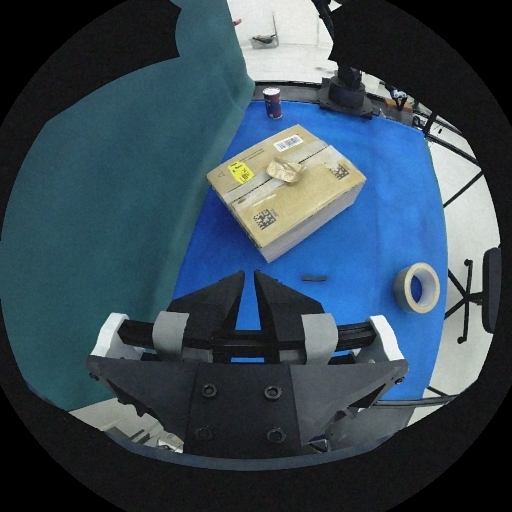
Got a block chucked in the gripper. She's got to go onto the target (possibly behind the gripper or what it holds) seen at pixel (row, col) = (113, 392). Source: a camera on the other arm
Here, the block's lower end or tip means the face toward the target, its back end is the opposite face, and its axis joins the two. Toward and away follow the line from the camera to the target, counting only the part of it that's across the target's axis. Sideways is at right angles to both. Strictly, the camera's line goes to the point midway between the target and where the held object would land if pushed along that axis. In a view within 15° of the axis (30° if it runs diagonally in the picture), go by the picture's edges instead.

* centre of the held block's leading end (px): [398, 109]
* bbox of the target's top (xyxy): [363, 96, 420, 134]
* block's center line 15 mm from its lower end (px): [398, 106]
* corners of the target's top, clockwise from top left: [363, 96], [411, 112], [420, 134], [368, 116]

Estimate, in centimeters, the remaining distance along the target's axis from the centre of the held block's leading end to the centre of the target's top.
Hard to tell at this size: roughly 0.00 to 6.00 cm. A closer look would help.
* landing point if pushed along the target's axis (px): [395, 115]

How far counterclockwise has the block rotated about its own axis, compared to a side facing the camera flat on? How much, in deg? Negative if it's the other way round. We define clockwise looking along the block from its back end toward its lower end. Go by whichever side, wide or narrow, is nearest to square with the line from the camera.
17

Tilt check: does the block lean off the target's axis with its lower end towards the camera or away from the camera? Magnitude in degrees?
3° towards

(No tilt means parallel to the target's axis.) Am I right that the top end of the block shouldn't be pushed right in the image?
No
